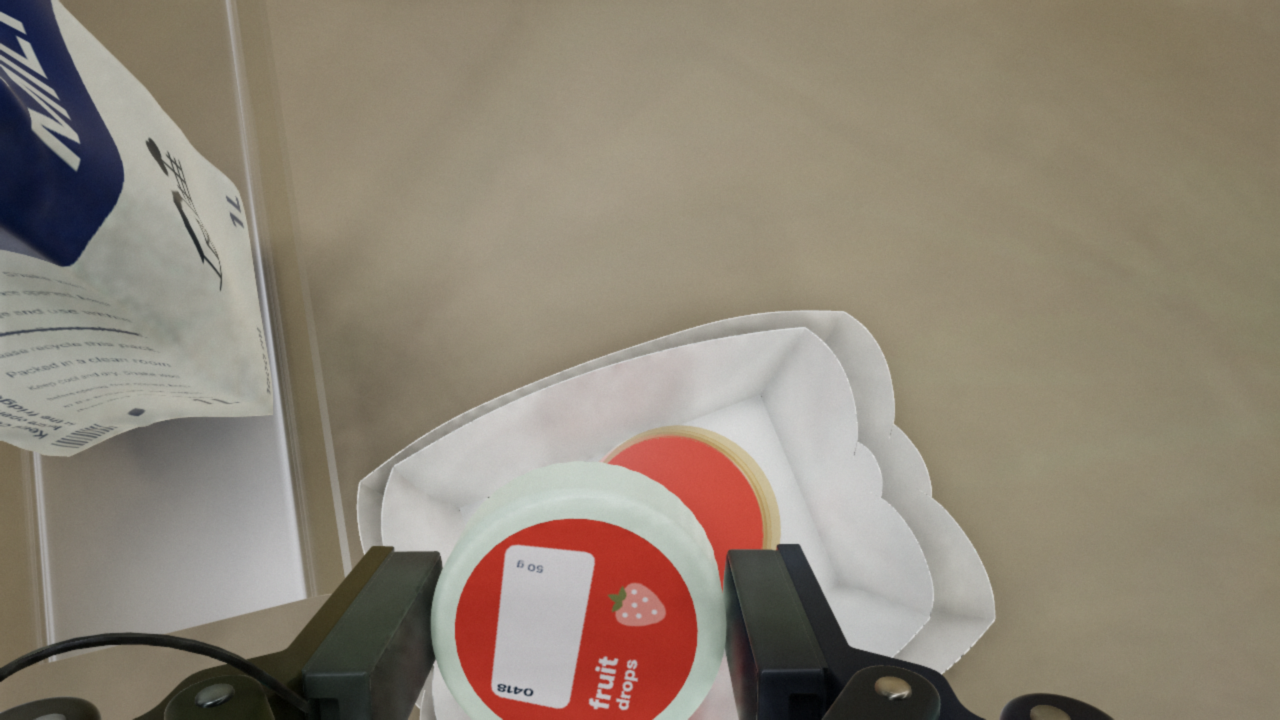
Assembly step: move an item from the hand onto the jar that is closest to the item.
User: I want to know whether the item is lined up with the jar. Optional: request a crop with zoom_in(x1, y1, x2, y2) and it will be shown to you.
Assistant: zoom_in(270, 110, 880, 720)
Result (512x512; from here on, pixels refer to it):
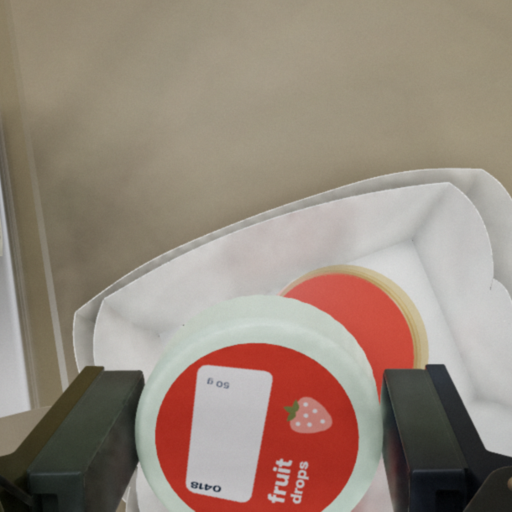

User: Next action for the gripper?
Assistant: Tilt the item's tail end 5 degrees right and 25 degrees up in the image, pivoting on its leading end. Move the item 22.8 mm right and 14.2 mm up in the image. Then slide it straight on.

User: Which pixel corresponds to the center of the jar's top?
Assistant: [345, 348]

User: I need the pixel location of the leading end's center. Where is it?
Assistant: [264, 402]

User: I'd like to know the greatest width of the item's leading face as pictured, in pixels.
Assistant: 227 px

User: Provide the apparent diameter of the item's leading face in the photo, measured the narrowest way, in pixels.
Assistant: 210 px

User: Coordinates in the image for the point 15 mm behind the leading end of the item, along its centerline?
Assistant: [259, 434]

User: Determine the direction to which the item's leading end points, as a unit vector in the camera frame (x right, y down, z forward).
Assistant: [0.00, -0.17, 0.98]

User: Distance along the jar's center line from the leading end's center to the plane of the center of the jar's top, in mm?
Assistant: Unclear from nearly end-on: about 13 to 33 mm. A look from the side would settle it.

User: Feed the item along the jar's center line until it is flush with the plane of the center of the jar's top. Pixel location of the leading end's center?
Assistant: [262, 401]
